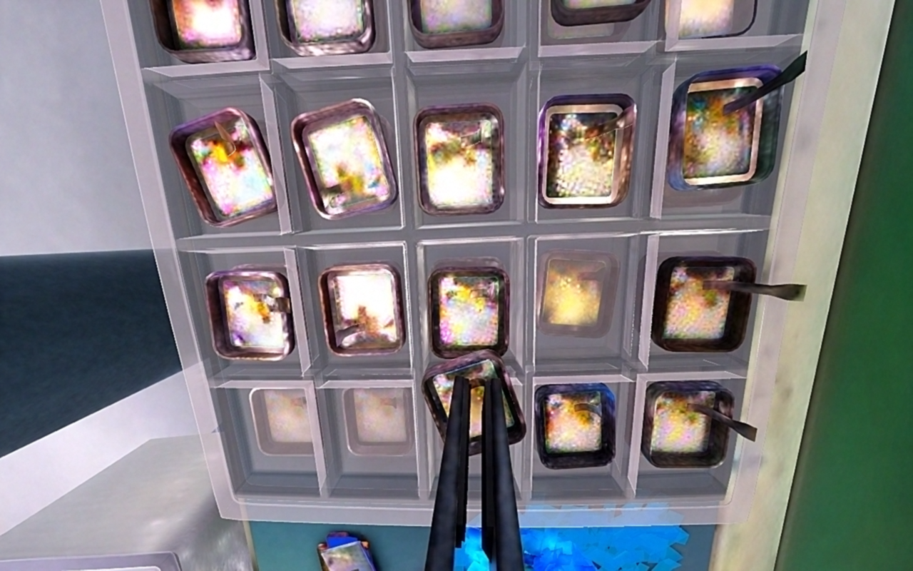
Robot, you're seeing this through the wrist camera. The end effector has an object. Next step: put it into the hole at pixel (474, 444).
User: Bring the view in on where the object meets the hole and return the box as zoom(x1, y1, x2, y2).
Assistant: zoom(270, 140, 700, 570)
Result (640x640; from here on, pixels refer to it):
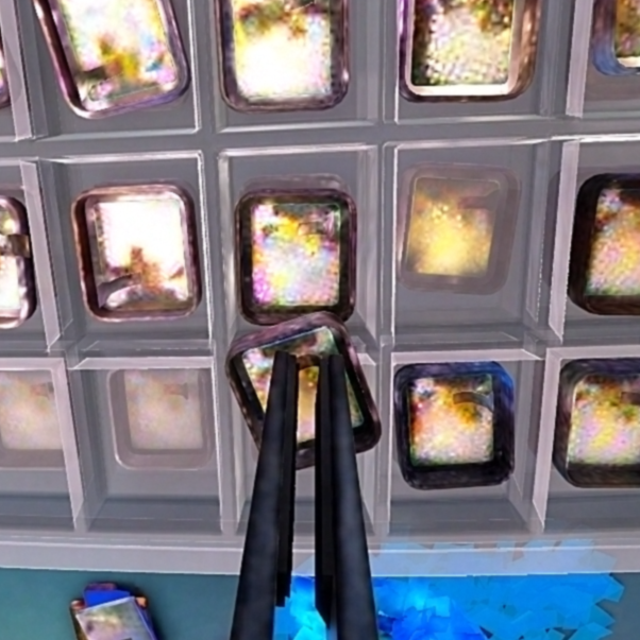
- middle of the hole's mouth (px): [303, 453]
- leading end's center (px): [303, 383]
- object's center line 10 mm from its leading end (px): [303, 402]
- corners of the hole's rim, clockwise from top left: [227, 365], [378, 364], [375, 535], [236, 533]
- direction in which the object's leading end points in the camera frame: [0.06, -0.19, 0.98]
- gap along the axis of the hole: 2 mm
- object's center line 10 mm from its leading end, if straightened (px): [303, 402]
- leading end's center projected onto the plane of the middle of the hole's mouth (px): [303, 379]

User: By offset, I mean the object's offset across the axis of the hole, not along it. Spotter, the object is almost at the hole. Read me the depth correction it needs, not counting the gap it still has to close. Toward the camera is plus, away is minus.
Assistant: -28 mm

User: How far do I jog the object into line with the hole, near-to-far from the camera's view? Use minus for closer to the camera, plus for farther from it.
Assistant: +28 mm

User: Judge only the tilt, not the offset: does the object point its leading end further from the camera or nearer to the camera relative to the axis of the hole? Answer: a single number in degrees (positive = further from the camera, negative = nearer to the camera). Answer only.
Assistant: 0

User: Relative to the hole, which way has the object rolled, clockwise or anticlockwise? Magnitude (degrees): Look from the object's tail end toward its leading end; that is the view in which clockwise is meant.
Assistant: 19° anticlockwise

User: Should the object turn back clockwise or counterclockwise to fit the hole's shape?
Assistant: clockwise
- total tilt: 1°
